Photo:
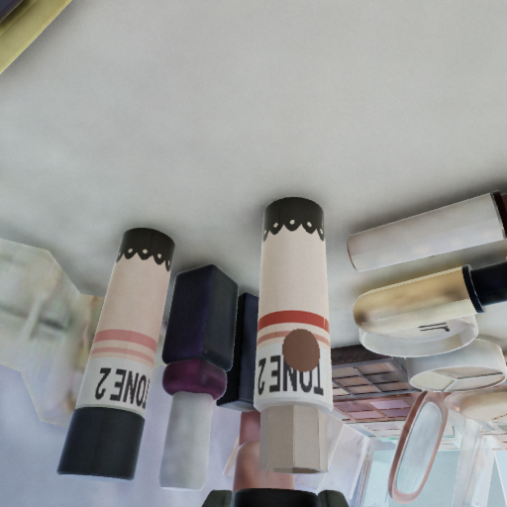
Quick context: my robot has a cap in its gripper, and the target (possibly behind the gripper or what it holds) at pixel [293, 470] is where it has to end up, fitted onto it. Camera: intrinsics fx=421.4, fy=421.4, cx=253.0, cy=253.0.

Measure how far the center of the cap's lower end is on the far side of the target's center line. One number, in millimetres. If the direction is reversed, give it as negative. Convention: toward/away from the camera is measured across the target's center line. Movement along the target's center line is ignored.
+7.2
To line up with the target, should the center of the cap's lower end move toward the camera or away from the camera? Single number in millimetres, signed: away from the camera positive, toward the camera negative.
-7.2
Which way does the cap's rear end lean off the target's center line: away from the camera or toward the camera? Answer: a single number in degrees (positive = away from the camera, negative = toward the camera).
-2
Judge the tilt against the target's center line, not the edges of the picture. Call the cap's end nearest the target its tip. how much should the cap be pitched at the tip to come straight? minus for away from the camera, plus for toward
+2°
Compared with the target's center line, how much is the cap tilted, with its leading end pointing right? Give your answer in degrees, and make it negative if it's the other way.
-1
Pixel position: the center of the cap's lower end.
[276, 492]
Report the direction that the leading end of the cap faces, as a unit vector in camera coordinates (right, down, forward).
[0.04, -0.82, 0.57]
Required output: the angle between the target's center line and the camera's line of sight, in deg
84 degrees
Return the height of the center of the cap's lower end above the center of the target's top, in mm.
4.0 mm
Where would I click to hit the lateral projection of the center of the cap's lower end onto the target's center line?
[292, 491]
